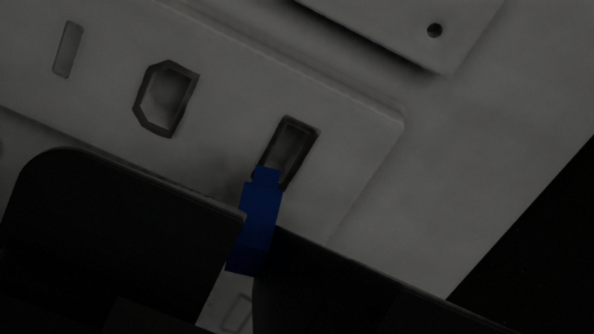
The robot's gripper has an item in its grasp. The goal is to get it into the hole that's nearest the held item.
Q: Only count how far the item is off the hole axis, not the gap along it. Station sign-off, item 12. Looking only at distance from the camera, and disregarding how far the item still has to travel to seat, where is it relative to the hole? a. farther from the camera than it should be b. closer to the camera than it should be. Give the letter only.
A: a

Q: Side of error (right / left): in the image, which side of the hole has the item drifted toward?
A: Left

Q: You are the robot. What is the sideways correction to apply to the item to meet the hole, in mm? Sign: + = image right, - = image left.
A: +4 mm

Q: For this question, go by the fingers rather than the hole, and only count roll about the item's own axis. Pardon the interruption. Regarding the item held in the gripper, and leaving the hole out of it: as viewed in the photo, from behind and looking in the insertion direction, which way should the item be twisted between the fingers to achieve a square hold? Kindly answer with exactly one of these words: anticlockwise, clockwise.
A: clockwise

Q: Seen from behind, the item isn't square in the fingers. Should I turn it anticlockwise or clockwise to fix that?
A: clockwise

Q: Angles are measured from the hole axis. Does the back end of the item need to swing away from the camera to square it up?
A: No

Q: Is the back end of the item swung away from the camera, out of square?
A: Yes

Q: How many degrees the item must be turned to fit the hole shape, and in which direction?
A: 14.0° clockwise
